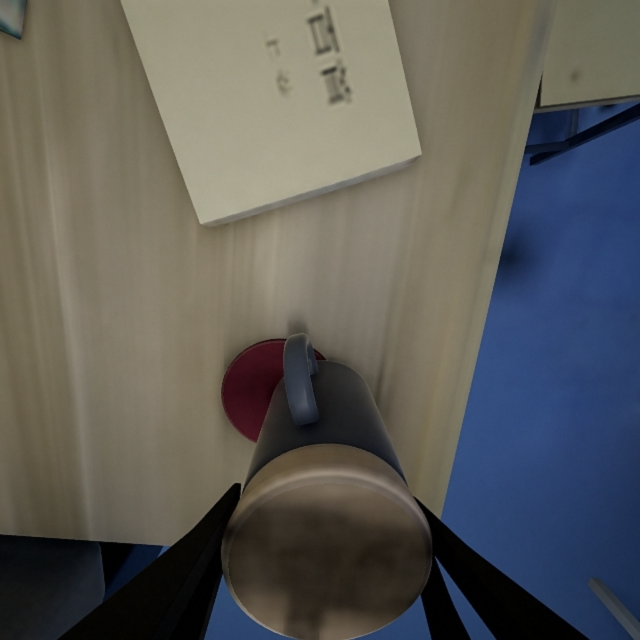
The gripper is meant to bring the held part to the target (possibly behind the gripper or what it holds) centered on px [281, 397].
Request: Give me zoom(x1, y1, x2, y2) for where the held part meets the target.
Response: zoom(70, 260, 450, 640)
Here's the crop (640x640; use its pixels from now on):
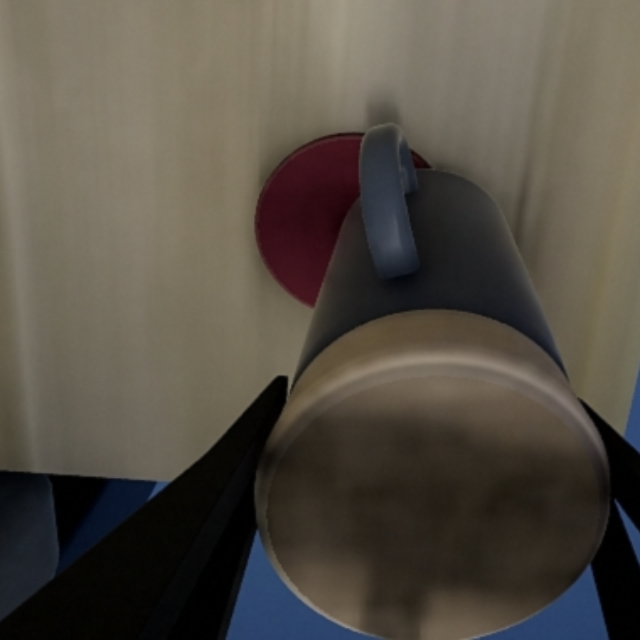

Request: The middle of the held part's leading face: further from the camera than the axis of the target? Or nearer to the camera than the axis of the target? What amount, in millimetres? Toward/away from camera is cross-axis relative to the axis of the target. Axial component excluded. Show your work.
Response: Leading end at (424, 250), target at (355, 231)
Gap along the axis ≈ 1.8 mm
Pushed straight on, it lands at (424, 248)
Its miss has a component of 9.8 px further from the camera
Scale that way ≈ 1.96 px/mm
Offset = 9.8 / 1.96 = 5.0 mm
Answer: 5.0 mm further

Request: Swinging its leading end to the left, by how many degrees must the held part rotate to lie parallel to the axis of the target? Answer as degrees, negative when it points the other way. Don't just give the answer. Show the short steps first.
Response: Leading end at (424, 250)
50 mm back along its center line: (428, 329)
If it were straight, that would be at (427, 329)
The difference has a component of 0.2 px to the right
At about 2.86 px/mm, that's 0.2 / 2.86 = 0.1 mm
Its back end leans asin(0.1 / 50) = 0° that way
Answer: 0

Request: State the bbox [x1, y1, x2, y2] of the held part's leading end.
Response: [339, 168, 510, 325]

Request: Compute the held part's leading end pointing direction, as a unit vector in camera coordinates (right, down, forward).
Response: [-0.02, -0.21, 0.98]

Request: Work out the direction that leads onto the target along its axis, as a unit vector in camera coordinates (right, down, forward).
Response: [-0.01, -0.21, 0.98]

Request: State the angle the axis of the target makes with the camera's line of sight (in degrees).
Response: 30
